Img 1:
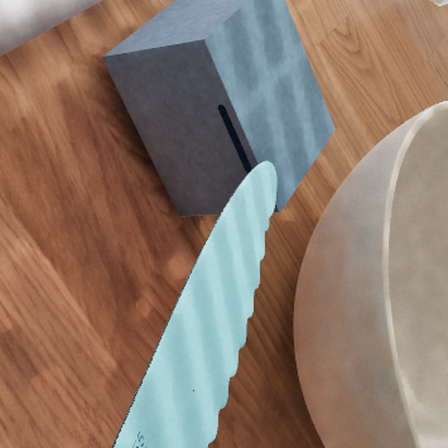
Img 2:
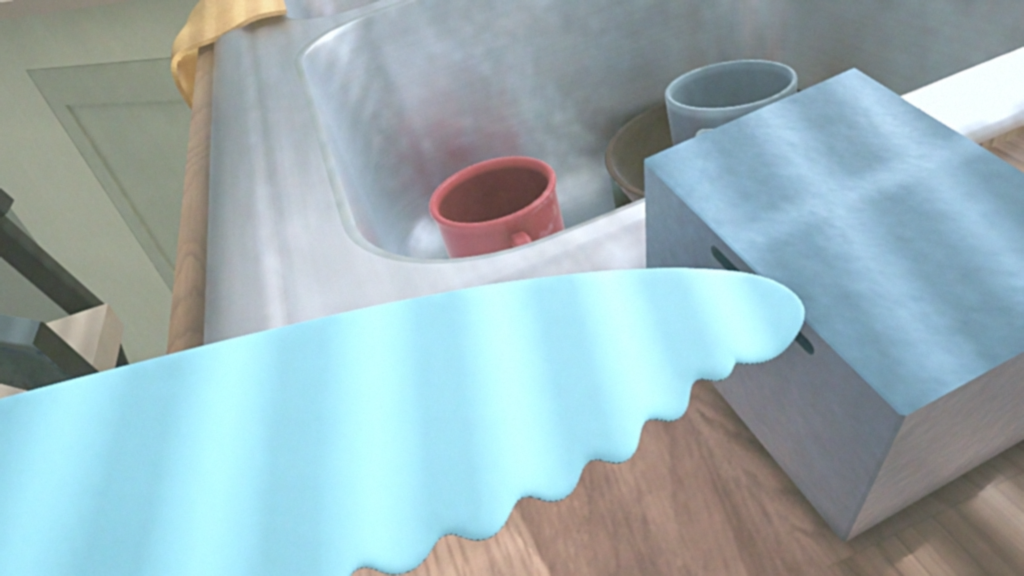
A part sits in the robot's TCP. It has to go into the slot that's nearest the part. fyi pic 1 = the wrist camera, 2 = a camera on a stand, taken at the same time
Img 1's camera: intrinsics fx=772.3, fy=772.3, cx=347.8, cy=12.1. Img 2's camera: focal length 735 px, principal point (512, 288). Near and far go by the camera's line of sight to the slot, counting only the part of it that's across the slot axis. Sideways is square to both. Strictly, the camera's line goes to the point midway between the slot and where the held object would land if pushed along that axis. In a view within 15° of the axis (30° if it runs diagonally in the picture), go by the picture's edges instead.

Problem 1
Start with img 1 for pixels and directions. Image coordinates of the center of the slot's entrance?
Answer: (235, 139)
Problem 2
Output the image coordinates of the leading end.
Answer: (274, 170)
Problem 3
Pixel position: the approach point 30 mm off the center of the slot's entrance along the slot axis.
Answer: (192, 190)
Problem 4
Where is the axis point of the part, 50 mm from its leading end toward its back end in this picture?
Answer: (235, 255)
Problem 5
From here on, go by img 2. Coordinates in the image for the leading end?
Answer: (797, 298)
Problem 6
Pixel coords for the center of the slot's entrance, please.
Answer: (758, 296)
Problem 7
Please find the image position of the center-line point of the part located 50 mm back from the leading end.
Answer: (514, 367)
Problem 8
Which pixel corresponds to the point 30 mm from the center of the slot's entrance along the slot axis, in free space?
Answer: (620, 364)
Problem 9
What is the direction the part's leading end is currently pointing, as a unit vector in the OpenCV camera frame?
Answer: [0.93, -0.19, 0.32]
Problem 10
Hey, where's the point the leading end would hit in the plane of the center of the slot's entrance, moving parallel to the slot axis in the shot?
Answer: (814, 290)
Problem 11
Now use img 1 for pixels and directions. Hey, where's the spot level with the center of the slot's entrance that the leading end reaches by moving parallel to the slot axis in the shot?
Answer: (278, 164)
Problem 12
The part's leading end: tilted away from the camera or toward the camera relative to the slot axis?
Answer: Away
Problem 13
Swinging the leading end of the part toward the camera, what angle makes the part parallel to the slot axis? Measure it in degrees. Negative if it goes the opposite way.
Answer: 14
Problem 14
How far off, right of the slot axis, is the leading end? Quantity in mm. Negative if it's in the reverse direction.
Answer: 17.9
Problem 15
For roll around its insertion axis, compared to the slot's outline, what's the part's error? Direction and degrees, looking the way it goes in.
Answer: Clockwise 6°
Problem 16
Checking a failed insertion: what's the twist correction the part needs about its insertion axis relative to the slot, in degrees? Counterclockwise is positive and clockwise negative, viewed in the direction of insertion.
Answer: 6°
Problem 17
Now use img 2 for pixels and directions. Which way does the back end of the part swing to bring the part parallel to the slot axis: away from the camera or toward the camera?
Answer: Away
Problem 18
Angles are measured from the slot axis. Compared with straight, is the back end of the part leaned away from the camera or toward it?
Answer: Toward the camera
